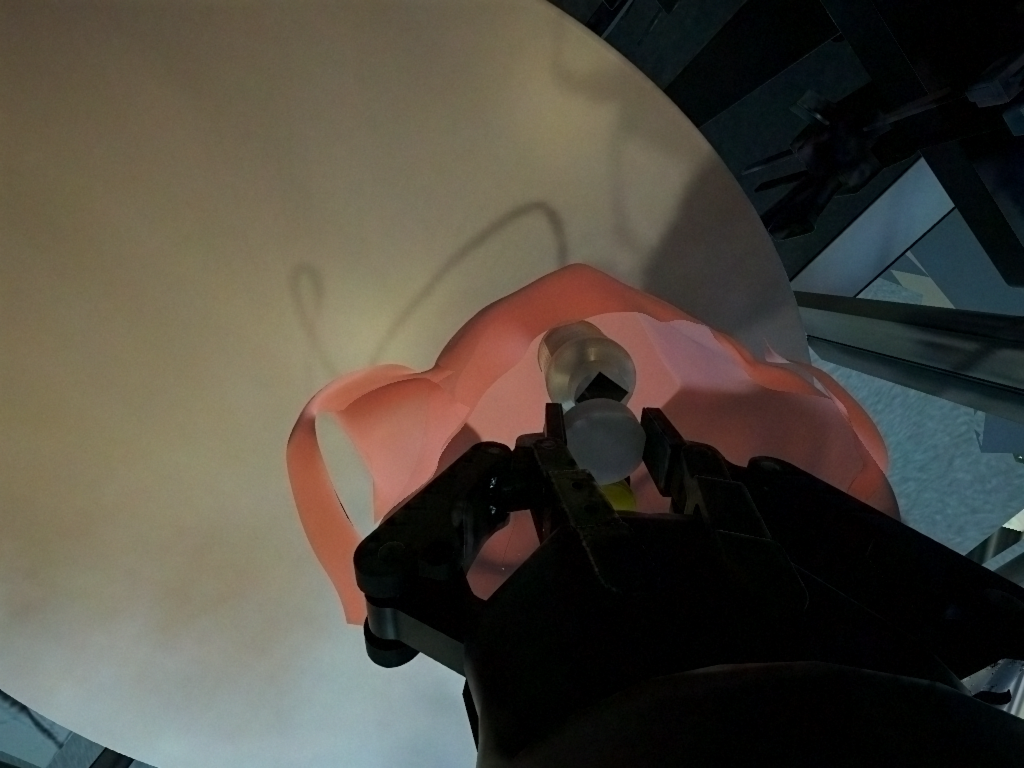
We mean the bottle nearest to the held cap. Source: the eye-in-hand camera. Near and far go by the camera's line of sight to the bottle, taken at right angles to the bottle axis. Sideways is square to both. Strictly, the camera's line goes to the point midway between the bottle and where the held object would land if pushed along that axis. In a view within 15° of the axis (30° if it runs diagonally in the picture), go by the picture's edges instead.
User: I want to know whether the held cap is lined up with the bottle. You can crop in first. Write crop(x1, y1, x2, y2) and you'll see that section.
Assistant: crop(490, 320, 670, 500)
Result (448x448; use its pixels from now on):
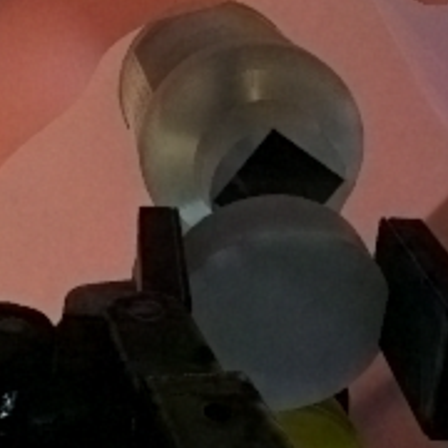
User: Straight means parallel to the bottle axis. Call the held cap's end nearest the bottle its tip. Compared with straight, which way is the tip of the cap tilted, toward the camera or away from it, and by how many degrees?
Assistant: Toward the camera, 4°
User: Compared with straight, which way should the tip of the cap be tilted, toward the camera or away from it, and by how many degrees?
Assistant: Away from the camera, 4°
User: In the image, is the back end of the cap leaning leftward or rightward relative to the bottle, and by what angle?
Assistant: Leftward, 4°
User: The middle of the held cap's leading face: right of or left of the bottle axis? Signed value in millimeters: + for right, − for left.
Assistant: -12
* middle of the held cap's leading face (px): (265, 286)
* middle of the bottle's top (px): (278, 191)
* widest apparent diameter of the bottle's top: 141 px
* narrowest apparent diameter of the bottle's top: 124 px
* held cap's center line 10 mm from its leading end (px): (277, 318)
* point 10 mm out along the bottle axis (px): (290, 208)
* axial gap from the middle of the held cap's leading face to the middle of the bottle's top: 34 mm
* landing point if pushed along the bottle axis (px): (228, 214)
